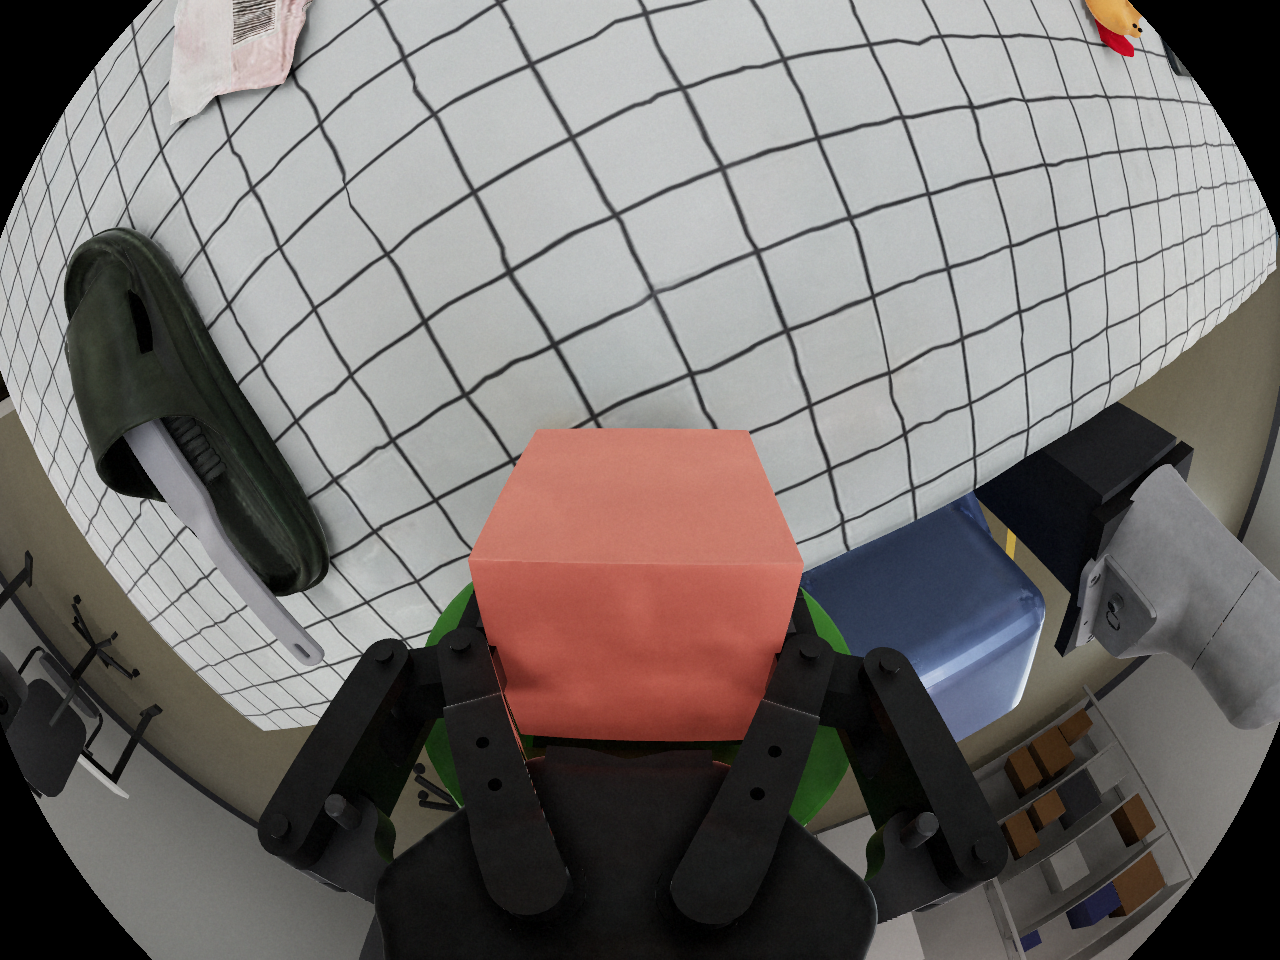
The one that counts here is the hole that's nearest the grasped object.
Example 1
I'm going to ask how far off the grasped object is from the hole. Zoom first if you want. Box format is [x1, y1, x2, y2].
[390, 390, 840, 840]
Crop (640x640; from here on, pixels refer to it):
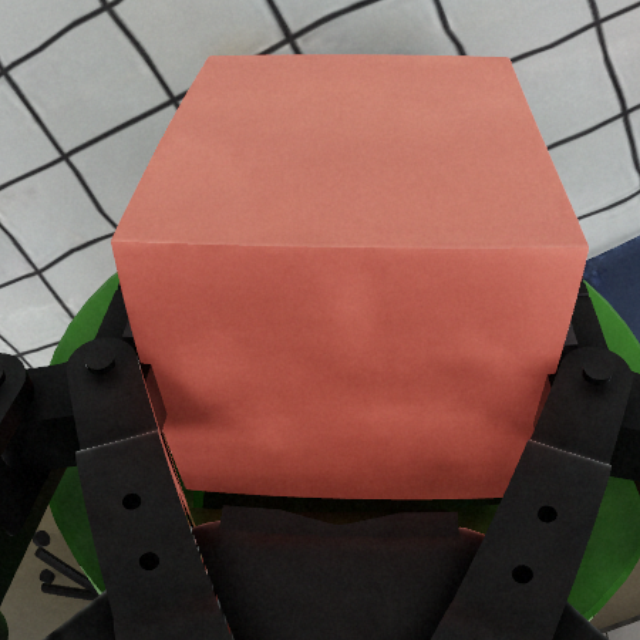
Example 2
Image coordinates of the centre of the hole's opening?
[358, 380]
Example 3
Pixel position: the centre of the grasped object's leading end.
[353, 377]
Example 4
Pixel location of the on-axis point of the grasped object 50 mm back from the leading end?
[350, 210]
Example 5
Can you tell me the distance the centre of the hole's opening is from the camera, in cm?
16.7 cm
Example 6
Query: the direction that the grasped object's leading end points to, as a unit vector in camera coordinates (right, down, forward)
[0.01, 0.88, 0.48]
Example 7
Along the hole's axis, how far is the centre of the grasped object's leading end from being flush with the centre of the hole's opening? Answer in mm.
2.1 mm
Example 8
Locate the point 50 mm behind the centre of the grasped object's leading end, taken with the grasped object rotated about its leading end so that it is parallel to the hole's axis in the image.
[365, 211]
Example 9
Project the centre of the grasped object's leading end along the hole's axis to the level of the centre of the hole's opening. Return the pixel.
[353, 382]
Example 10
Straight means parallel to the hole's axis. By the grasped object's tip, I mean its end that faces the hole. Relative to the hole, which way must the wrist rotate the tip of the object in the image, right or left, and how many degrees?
Left, 3 degrees
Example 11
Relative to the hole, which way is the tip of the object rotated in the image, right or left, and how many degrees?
Right, 3 degrees
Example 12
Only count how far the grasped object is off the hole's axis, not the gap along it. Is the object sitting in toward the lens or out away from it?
in
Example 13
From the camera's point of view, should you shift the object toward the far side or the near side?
The far side
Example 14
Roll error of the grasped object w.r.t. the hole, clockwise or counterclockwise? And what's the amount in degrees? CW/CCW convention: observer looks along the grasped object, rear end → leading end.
Clockwise, 4 degrees
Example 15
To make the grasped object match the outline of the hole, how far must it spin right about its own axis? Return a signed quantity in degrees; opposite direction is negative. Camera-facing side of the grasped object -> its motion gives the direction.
4
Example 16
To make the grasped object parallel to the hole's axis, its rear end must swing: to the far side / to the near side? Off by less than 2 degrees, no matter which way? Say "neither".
neither
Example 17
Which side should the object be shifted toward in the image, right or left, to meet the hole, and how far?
Right, 1.3 mm
